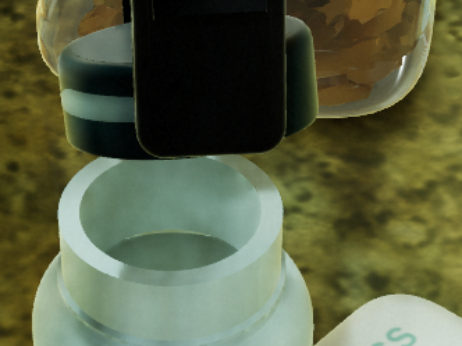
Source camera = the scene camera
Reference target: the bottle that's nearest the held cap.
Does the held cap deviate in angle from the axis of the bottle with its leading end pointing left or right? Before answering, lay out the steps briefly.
Leading end at (192, 123)
10 mm back along its center line: (185, 63)
If it were straight, that would be at (192, 73)
The difference has a component of 6.3 px left
At about 6.36 px/mm, that's 6.3 / 6.36 = 1.0 mm
Its tail end leans asin(1.0 / 10) = 6° that way, so its leading end points right
=> right

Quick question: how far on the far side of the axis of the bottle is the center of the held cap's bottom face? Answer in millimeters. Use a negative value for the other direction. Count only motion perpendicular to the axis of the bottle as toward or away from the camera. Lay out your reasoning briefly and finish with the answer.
Leading end at (192, 123), bottle at (170, 208)
Gap along the axis ≈ 20.5 mm
Pushed straight on, it lands at (192, 219)
Its miss has a component of 11.4 px closer to the camera
Scale that way ≈ 3.89 px/mm
Offset = 11.4 / 3.89 = 2.9 mm
=> -2.9

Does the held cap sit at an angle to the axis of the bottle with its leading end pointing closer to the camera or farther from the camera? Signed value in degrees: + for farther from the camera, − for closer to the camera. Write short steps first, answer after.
If it were straight, the held cap would be seen about 52° from end-on
It's seen about 75° from end-on
Its tail end leans 75 - 52 = 23° farther from the camera, so its leading end points closer to the camera
=> -23

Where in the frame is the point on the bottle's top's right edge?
(283, 207)

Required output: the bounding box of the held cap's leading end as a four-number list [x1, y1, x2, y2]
[67, 91, 318, 161]

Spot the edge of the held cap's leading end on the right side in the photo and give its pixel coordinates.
(318, 110)

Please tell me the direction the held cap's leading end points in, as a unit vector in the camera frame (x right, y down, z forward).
[0.12, 0.95, 0.27]
